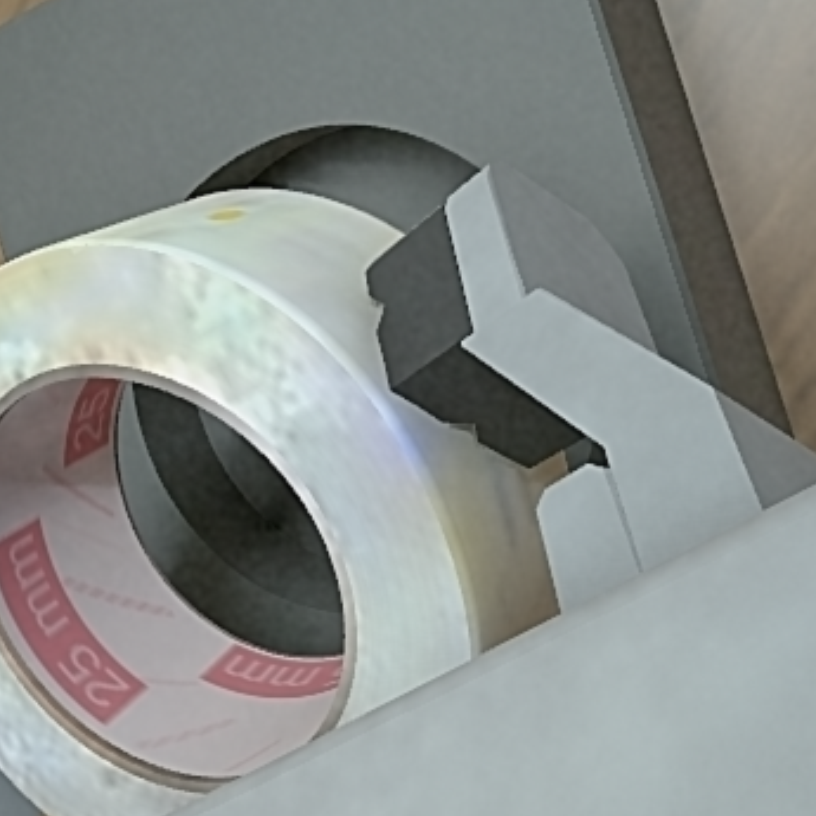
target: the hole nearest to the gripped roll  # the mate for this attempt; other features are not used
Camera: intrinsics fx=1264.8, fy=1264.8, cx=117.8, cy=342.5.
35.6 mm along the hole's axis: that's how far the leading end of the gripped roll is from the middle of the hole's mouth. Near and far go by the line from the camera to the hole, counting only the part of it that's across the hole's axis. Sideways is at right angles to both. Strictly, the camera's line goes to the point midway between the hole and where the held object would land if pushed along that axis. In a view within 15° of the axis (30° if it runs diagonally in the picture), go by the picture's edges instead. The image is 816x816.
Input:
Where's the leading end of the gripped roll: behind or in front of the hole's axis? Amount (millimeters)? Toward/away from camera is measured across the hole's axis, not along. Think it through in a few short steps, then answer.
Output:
Leading end at [272, 481], hole at [334, 378]
Gap along the axis ≈ 35.6 mm
Pushed straight in, it lands at [389, 413]
Its miss has a component of 30.7 px toward the viewer
Scale that way ≈ 6.6 px/mm
Offset = 30.7 / 6.6 = 4.7 mm
=> in front, 4.7 mm

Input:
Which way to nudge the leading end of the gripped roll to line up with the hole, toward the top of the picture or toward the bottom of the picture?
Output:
up

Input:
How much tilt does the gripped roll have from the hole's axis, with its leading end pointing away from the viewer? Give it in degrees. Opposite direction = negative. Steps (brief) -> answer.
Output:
If it were straight, the gripped roll would be seen about 31° from end-on
It's seen about 36° from end-on
Its tail end leans 36 - 31 = 5° away from the viewer, so its leading end points toward the viewer
=> -5

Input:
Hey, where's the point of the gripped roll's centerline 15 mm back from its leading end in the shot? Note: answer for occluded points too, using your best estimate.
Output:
[204, 531]

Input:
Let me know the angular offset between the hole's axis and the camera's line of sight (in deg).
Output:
27°

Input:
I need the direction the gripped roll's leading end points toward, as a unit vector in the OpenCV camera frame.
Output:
[0.57, -0.26, 0.78]

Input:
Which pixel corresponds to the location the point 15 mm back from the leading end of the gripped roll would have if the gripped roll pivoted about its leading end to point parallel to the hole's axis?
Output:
[207, 519]

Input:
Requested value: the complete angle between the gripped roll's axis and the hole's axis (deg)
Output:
6°
